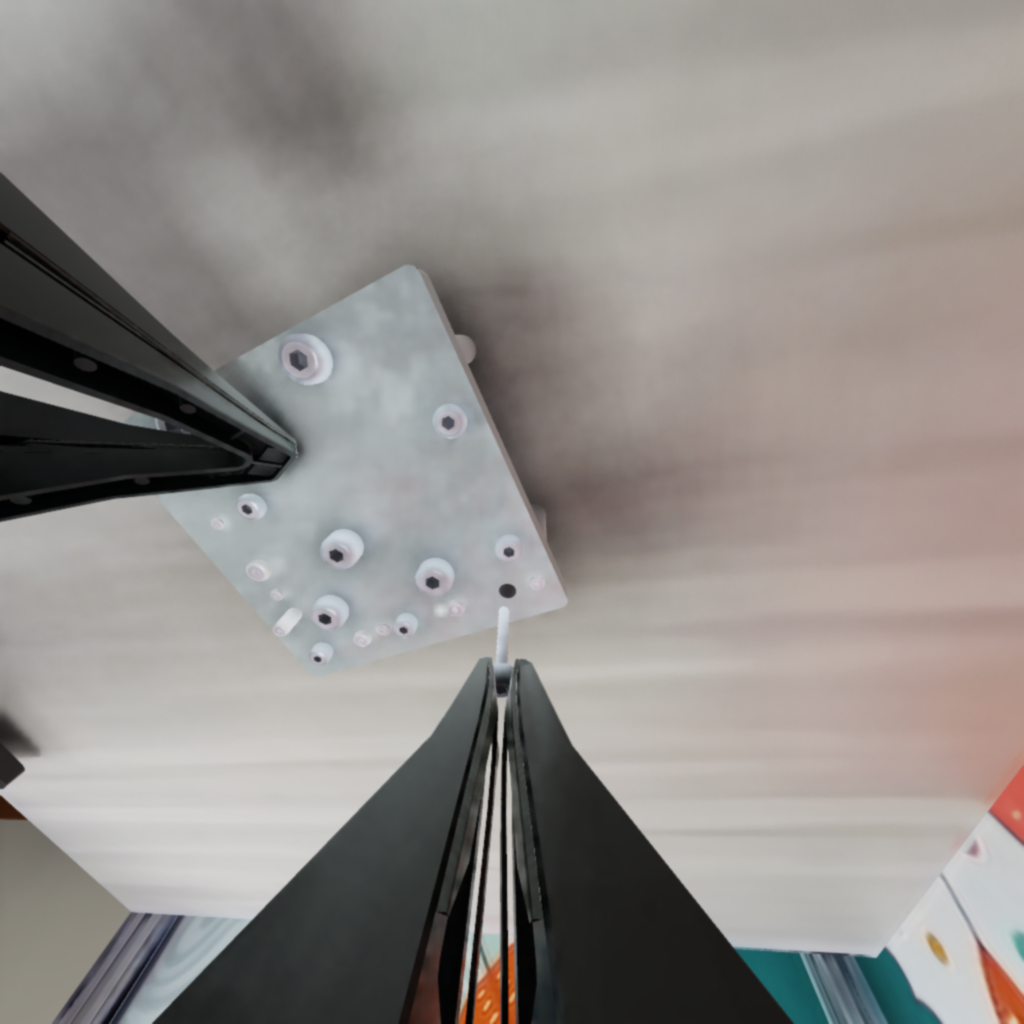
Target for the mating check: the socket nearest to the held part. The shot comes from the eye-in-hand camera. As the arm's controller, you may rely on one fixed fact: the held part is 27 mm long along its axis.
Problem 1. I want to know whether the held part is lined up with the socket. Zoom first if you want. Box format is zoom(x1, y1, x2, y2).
zoom(390, 500, 600, 710)
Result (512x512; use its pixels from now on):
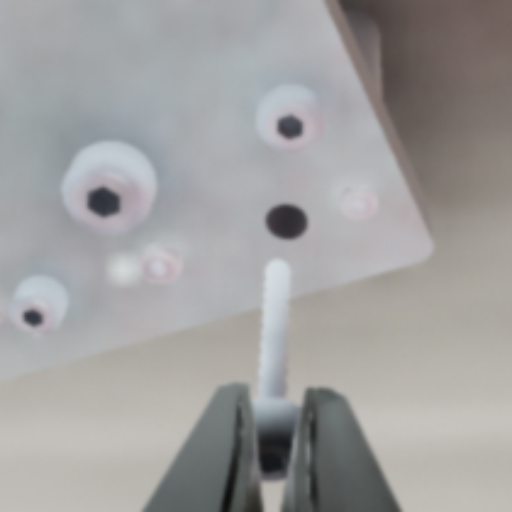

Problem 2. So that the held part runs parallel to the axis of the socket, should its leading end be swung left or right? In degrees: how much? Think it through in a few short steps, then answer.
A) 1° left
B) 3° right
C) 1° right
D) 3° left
Leading end at (278, 267)
20 mm back along its center line: (272, 401)
If it were straight, that would be at (262, 389)
The difference has a component of 11.0 px right
At about 9.25 px/mm, that's 11.0 / 9.25 = 1.2 mm
Its rear end leans asin(1.2 / 20) = 3° that way, so its leading end points left
=> B

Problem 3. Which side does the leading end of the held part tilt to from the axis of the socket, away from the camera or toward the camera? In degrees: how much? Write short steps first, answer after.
Leading end at (278, 267)
20 mm back along its center line: (272, 401)
If it were straight, that would be at (262, 389)
The difference has a component of 10.9 px away from the camera
At about 6.77 px/mm, that's 10.9 / 6.77 = 1.6 mm
Its rear end leans asin(1.6 / 20) = 5° that way, so its leading end points toward the camera
=> toward, 5°

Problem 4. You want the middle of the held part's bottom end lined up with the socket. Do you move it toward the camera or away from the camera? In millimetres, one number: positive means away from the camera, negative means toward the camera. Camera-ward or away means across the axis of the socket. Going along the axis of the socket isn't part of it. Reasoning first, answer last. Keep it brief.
Leading end at (278, 267), socket at (286, 221)
Gap along the axis ≈ 15.2 mm
Pushed straight in, it lands at (287, 197)
Its miss has a component of 24.5 px toward the camera
Scale that way ≈ 5.71 px/mm
Offset = 24.5 / 5.71 = 4.3 mm
=> 4.3

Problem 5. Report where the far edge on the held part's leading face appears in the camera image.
(276, 276)

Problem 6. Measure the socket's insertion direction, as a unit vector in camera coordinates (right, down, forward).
[0.07, -0.42, 0.90]

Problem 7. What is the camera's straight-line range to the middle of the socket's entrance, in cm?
13.5 cm

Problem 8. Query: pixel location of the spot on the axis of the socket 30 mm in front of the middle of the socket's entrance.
(266, 382)

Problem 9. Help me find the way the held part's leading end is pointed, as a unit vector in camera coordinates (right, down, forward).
[0.01, -0.50, 0.87]

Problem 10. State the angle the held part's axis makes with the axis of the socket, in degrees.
6°
